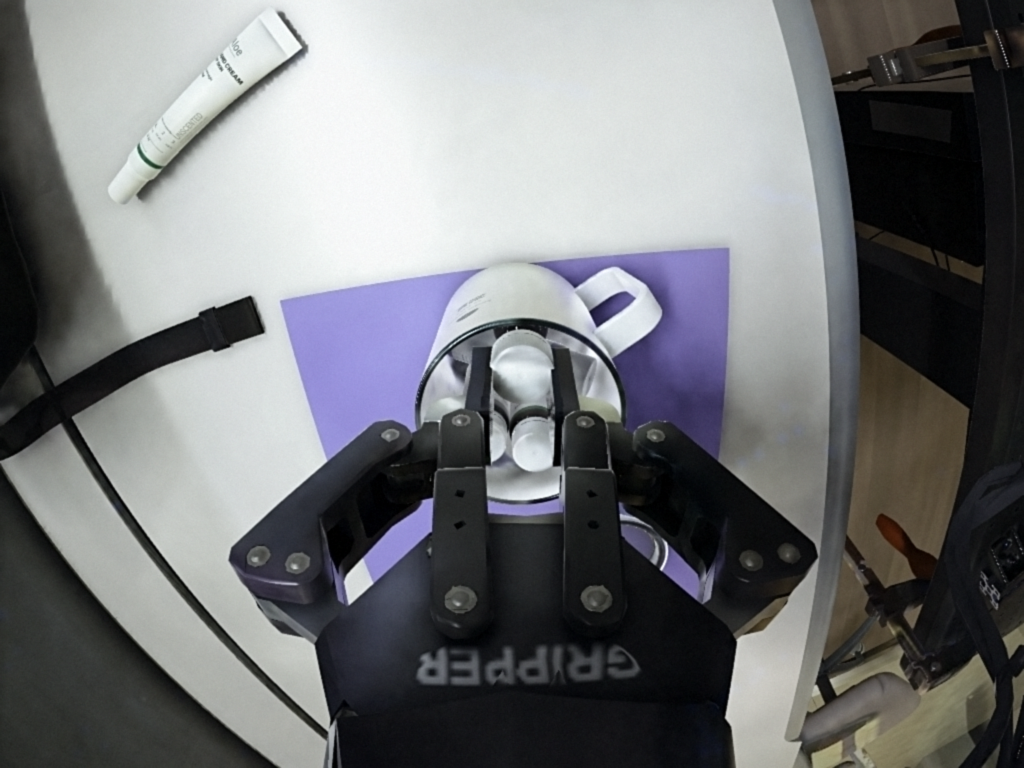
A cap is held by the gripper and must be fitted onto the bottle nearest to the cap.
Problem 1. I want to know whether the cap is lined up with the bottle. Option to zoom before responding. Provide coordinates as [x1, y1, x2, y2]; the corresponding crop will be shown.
[430, 270, 590, 430]
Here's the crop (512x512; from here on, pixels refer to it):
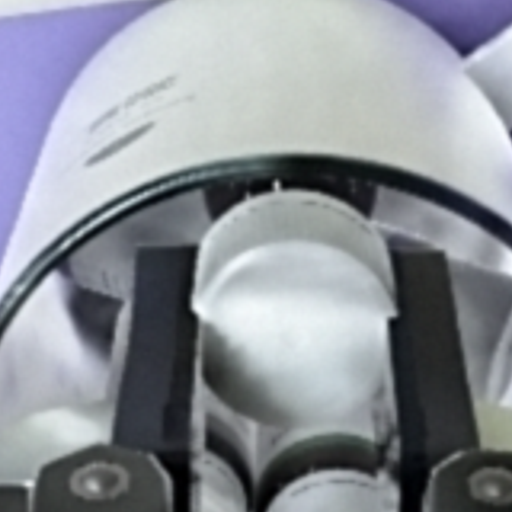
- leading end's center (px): (292, 284)
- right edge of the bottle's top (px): (356, 204)
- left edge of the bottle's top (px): (229, 213)
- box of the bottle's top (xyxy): [229, 148, 356, 267]
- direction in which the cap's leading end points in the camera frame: [0.00, -0.44, 0.90]
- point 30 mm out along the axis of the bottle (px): (300, 302)
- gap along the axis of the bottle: 35.5 mm
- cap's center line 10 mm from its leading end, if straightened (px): (295, 322)
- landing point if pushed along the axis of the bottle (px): (285, 175)
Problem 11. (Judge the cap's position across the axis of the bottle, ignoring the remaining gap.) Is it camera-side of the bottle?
Yes.
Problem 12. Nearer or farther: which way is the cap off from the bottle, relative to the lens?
Nearer
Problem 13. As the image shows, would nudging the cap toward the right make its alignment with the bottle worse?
No
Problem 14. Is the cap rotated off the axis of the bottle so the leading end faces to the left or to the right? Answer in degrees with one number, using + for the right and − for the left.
1
